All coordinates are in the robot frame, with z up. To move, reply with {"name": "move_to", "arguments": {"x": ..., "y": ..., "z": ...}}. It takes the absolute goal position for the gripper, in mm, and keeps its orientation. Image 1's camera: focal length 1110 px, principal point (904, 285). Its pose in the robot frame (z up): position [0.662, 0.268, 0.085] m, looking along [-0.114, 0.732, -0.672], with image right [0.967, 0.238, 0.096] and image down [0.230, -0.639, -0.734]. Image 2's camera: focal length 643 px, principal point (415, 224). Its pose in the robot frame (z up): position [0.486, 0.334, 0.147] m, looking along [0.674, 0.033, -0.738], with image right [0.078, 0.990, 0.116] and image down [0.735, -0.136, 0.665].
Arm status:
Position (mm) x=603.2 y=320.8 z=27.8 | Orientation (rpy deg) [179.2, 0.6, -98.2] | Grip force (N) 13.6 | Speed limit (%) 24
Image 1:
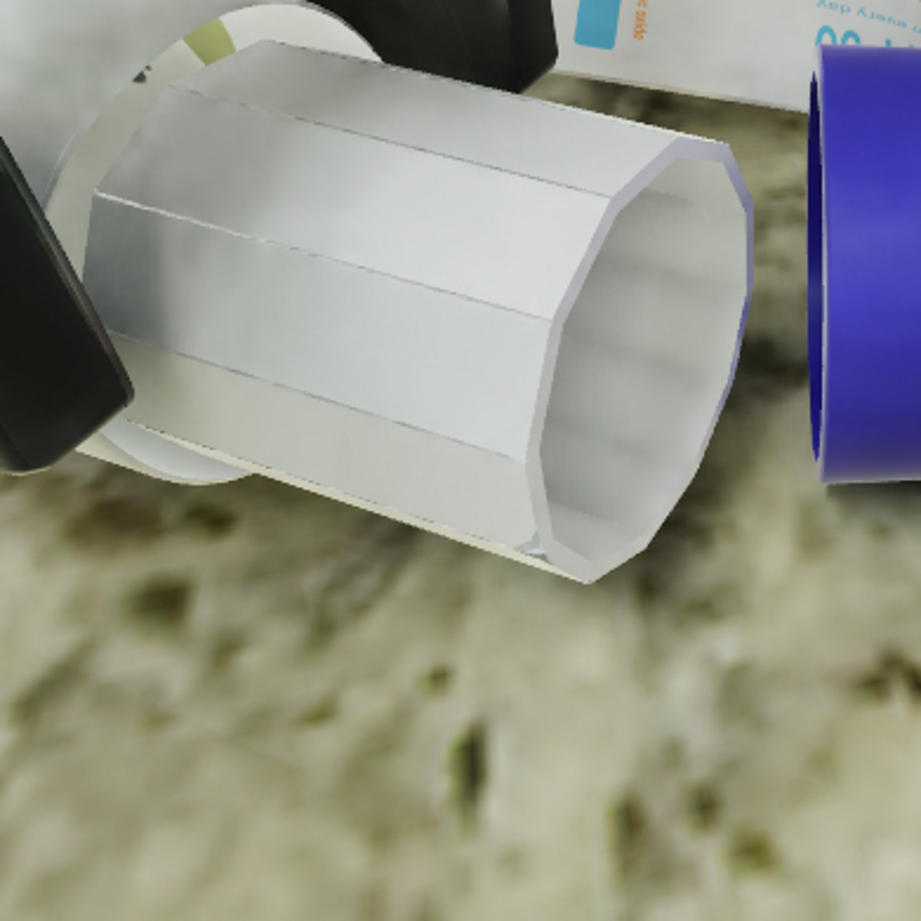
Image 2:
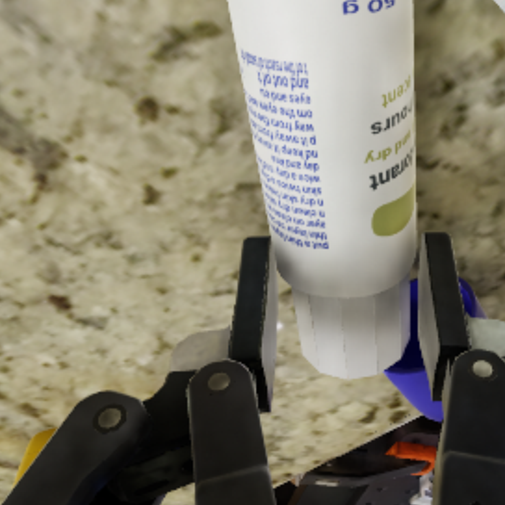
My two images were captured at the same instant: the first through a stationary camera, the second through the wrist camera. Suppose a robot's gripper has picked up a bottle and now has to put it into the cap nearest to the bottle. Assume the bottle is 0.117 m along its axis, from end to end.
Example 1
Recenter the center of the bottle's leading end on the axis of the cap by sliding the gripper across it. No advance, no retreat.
{"name": "move_to", "arguments": {"x": 597.7, "y": 337.0, "z": 21.3}}
